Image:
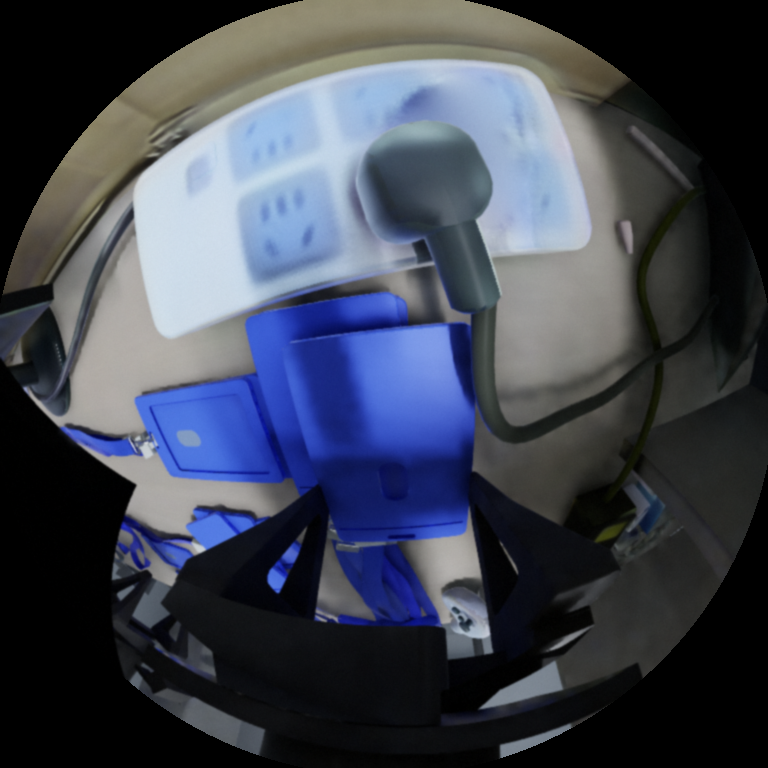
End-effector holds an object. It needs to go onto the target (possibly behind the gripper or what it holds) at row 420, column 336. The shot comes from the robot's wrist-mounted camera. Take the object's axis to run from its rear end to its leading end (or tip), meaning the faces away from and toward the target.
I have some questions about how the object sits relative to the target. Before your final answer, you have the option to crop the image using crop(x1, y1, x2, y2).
crop(120, 170, 580, 630)
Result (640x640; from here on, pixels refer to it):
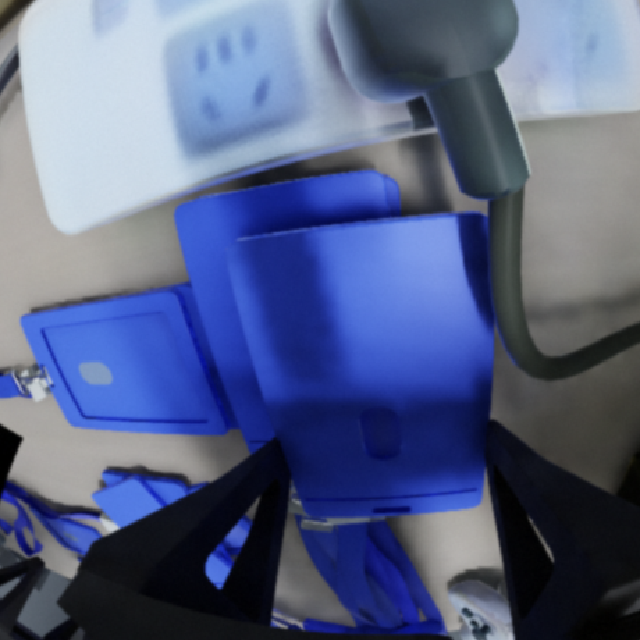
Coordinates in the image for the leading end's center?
(377, 401)
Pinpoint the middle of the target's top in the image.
(301, 349)
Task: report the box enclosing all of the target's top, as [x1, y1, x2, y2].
[169, 166, 414, 462]
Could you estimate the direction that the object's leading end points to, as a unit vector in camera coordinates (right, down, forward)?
[0.05, -0.37, 0.93]
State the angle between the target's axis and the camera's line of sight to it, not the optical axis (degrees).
32°
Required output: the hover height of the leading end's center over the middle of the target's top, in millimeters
17 mm
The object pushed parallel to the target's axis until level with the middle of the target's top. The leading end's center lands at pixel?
(378, 372)
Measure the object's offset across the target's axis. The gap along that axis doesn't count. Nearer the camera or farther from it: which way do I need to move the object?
Nearer the camera.
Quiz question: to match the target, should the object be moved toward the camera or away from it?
Toward it
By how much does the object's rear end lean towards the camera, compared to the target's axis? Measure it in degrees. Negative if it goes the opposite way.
0
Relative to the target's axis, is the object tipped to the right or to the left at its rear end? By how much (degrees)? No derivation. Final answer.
left, 1°
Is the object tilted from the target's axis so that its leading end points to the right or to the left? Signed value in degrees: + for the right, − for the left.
1
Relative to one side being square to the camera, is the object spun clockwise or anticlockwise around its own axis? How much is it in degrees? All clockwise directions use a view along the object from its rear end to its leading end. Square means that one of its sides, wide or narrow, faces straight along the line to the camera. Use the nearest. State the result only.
anticlockwise, 8°
